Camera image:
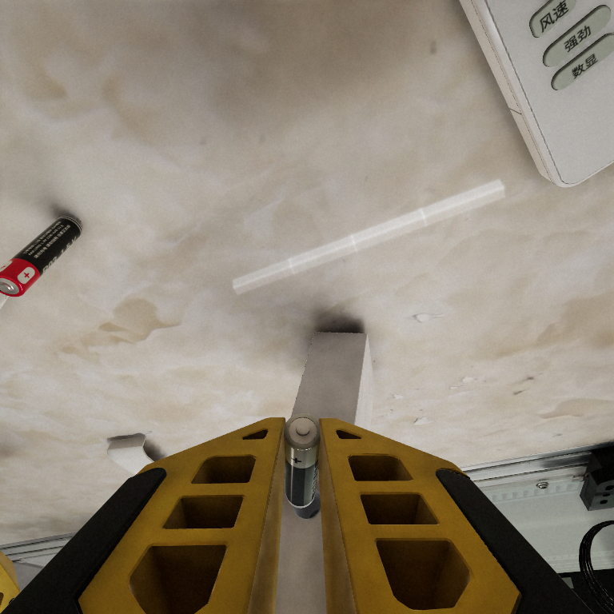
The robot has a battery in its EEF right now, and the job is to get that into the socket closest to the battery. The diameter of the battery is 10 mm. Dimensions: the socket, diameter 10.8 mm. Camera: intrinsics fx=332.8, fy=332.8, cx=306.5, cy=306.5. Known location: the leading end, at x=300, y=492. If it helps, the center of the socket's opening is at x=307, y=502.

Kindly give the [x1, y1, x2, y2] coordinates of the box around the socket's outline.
[293, 487, 321, 518]
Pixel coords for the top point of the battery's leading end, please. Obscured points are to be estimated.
x=300, y=477
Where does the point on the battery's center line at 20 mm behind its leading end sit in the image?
x=301, y=468
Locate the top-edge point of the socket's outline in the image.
x=307, y=487
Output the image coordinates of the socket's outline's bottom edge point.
x=307, y=518
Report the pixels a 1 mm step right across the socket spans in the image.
2.6
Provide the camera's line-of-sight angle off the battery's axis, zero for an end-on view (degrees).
19°
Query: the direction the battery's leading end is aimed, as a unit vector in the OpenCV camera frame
[-0.03, 0.75, 0.67]
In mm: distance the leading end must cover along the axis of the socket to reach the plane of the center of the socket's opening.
16.2 mm
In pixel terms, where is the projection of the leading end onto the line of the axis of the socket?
x=297, y=486
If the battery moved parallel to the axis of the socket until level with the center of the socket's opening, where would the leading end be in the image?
x=310, y=508
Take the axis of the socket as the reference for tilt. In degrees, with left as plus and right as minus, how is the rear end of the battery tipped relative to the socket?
-14°
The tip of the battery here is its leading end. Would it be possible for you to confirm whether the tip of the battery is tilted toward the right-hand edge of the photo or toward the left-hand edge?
It is tilted toward the left-hand edge.
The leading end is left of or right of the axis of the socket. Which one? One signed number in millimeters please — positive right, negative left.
1.1
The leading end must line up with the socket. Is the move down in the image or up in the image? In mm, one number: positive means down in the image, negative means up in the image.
-2.0
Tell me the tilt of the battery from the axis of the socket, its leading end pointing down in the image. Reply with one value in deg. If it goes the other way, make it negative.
0
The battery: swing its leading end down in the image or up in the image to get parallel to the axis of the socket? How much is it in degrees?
0°
